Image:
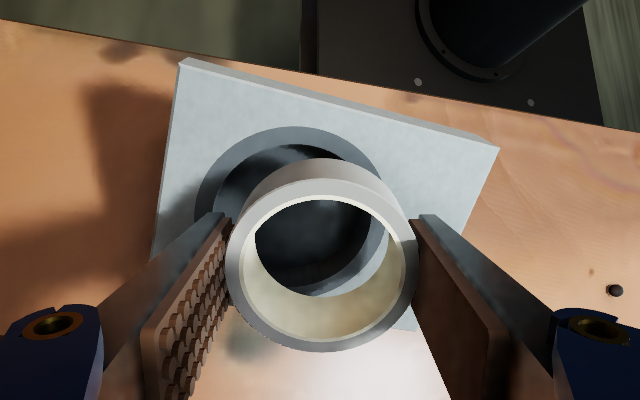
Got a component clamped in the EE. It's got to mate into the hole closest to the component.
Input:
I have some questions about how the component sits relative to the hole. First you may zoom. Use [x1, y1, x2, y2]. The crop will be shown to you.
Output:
[140, 20, 510, 390]
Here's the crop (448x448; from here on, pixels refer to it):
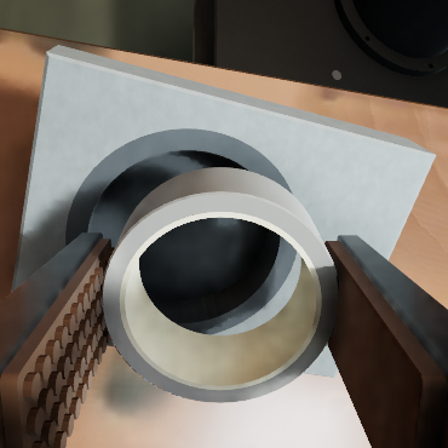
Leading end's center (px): [219, 265]
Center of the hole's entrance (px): [186, 243]
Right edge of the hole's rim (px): [279, 223]
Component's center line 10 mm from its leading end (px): [220, 286]
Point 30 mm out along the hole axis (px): [197, 314]
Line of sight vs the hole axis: 27°
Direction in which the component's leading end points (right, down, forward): [0.00, -0.34, 0.94]
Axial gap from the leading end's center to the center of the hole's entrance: 11.0 mm
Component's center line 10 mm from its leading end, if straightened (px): [226, 289]

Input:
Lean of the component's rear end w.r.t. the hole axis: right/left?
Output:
Left

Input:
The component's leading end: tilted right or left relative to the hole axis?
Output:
Right

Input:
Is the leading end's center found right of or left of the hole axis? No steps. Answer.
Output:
Right

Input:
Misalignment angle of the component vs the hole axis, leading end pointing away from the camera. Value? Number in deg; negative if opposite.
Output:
5

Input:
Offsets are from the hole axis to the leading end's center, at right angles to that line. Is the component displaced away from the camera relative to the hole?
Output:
Yes

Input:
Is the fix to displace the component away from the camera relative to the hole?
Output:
No
